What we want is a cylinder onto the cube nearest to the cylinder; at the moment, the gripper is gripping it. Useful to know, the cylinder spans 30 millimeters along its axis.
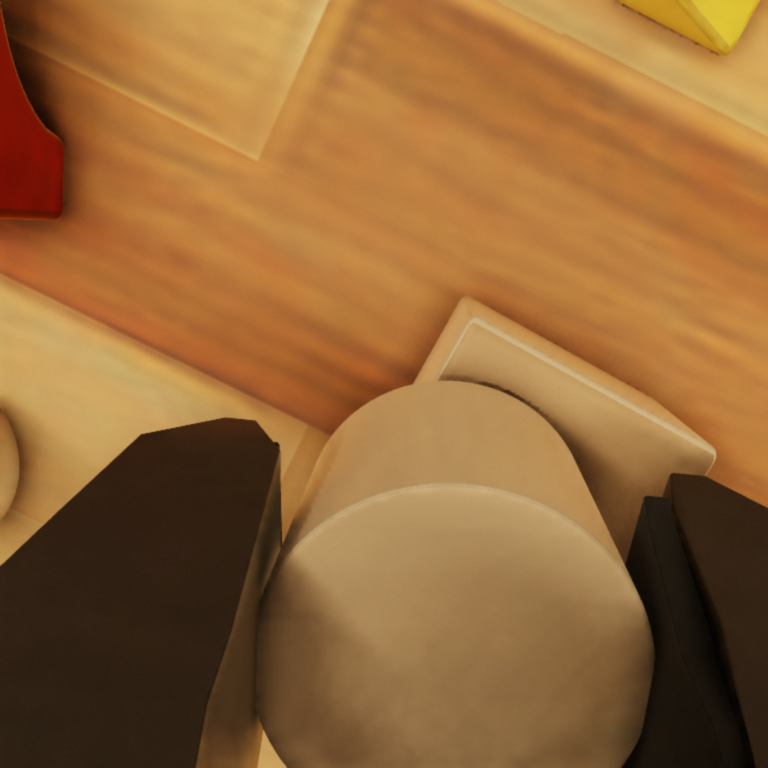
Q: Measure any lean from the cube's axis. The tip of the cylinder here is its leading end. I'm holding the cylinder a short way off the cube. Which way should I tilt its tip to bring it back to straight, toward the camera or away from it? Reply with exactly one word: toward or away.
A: away
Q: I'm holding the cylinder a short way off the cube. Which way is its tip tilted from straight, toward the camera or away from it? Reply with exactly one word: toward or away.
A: toward
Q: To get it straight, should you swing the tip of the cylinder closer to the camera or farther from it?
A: farther
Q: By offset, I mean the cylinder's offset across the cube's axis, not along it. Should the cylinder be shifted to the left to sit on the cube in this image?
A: No
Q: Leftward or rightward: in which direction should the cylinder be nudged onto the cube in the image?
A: Rightward
